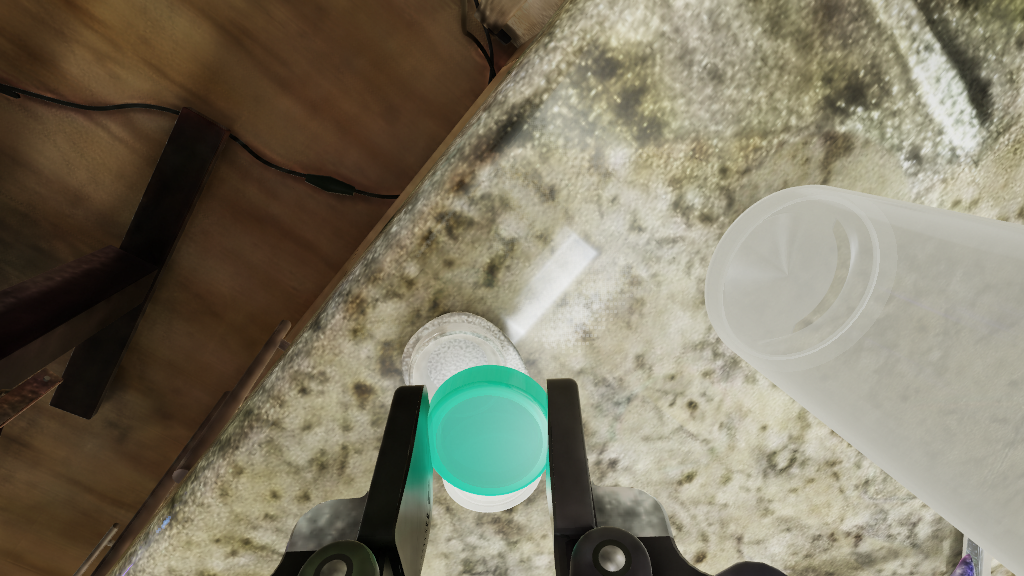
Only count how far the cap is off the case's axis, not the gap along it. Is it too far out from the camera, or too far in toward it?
Too far out from the camera, 1.7 mm.
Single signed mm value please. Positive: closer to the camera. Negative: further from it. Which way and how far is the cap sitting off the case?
-1.7
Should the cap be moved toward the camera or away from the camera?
toward the camera
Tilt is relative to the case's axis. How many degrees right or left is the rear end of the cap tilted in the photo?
9° left.
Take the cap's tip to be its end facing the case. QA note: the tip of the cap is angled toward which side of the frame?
Right
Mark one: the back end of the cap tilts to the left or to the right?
left
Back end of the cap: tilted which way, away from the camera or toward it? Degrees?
Toward the camera, 3°
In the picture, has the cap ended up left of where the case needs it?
No
